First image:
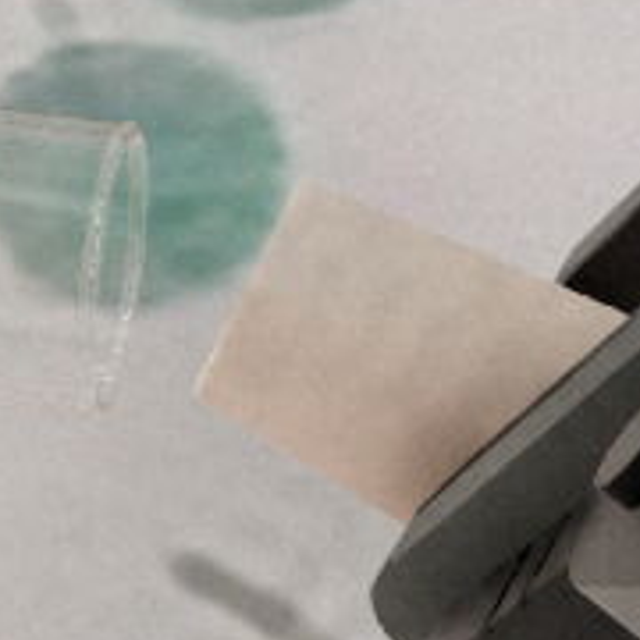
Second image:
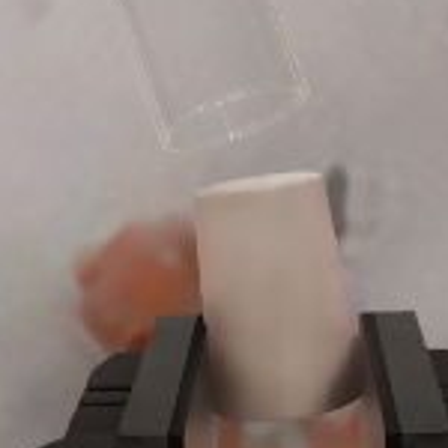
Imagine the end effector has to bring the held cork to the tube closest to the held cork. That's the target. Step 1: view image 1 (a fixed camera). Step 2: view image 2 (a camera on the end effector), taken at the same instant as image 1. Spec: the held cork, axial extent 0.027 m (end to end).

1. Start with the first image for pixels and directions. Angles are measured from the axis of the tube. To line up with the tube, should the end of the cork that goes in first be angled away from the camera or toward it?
away
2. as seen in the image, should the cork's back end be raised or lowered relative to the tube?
it should be raised.
